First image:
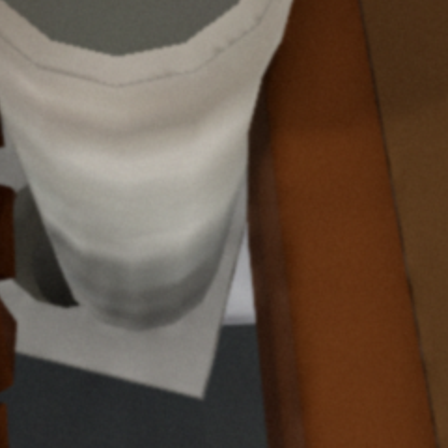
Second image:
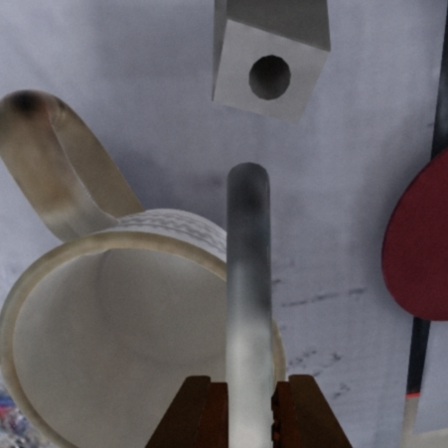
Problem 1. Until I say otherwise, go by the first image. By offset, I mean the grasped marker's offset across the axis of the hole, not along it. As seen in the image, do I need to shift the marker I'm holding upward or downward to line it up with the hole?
upward
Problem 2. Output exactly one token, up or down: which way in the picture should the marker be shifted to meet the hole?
up
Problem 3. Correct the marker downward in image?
No
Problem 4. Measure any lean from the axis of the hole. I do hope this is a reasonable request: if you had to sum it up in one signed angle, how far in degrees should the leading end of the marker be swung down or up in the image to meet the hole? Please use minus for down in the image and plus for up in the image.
+4.4°
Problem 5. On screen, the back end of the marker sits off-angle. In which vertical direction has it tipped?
Up
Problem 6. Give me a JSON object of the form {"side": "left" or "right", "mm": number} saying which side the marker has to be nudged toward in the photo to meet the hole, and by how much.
{"side": "left", "mm": 5}
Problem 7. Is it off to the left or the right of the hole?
right
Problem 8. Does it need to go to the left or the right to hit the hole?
left
